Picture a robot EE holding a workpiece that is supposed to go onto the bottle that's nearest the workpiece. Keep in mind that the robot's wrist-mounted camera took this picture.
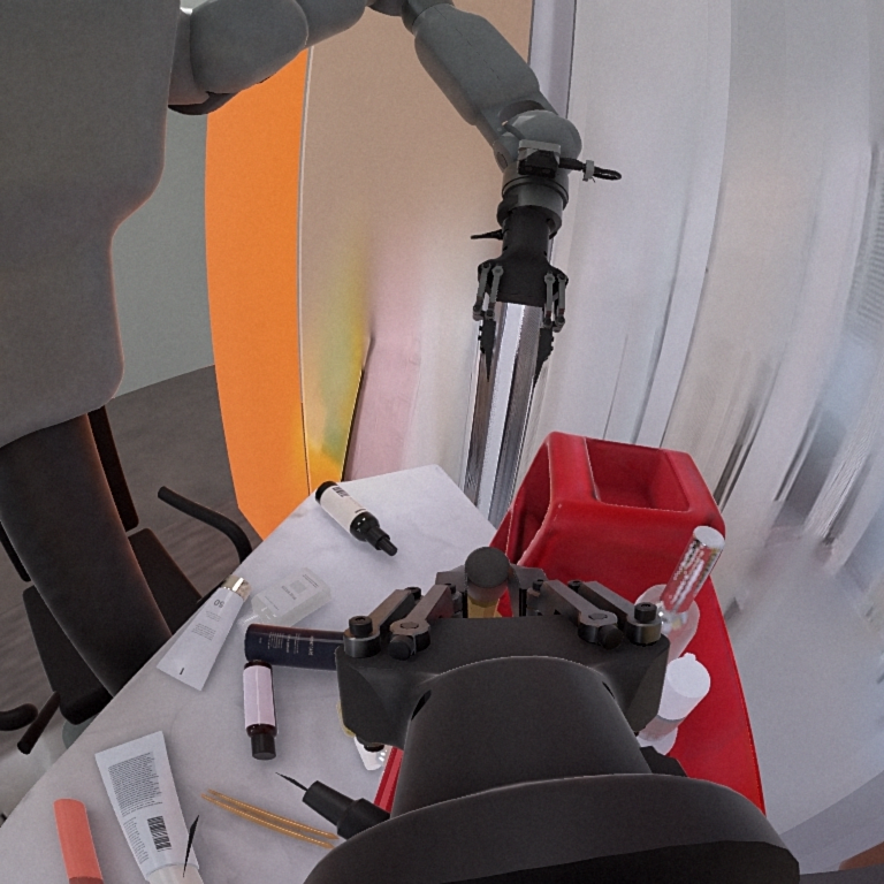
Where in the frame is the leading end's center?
(486,583)
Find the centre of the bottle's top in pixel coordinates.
(483,595)
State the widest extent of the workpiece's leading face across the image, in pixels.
43 px
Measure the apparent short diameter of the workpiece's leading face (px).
39 px
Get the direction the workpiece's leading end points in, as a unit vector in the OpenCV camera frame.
[0.06, 0.62, 0.79]
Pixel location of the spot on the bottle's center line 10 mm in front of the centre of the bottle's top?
(486,582)
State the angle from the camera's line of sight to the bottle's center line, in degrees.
42°
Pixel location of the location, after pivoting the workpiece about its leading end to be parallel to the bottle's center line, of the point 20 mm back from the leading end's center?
(491,555)
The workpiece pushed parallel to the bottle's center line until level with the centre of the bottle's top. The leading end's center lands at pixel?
(484,591)
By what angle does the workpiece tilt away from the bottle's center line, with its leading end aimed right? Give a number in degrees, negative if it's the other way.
2
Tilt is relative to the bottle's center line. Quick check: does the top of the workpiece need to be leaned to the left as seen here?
No.
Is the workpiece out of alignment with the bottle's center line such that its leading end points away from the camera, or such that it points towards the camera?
away
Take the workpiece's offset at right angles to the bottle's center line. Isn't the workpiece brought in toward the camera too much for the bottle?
No
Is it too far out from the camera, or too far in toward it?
Too far out from the camera, 2.8 mm.
